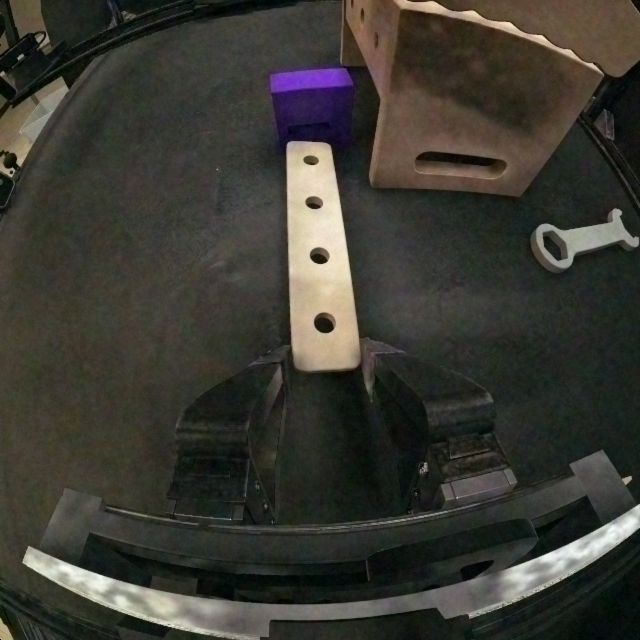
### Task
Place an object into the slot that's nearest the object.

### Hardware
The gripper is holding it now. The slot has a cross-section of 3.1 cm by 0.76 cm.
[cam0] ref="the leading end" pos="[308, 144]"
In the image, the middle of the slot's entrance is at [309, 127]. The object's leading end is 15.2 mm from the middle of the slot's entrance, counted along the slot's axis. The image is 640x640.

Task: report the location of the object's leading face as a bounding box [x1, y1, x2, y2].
[288, 140, 328, 148]
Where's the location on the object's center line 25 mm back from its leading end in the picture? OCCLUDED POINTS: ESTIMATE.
[310, 167]
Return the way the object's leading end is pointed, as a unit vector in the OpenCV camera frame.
[-0.07, -0.93, 0.35]
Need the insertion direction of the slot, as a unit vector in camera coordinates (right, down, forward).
[-0.14, -0.94, 0.30]
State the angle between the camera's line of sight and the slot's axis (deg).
37 deg
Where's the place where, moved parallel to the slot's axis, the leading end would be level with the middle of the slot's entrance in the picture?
[305, 131]
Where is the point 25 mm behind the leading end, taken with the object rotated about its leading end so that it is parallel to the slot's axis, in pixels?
[312, 168]
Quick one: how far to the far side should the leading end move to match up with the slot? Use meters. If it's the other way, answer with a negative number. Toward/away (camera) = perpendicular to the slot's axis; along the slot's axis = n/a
-0.0028
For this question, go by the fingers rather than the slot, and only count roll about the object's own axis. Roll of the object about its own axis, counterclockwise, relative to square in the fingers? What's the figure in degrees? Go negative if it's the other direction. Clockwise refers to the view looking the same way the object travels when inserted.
-8
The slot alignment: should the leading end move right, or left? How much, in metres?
Right, 0.0031 m
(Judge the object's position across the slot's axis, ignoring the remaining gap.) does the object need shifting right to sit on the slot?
yes
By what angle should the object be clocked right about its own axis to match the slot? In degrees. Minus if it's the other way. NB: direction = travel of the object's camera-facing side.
-8
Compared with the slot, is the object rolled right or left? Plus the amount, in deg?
Right, 8 deg
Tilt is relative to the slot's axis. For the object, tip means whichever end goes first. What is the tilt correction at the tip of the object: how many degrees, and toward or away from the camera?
3° toward the camera
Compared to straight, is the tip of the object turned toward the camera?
No
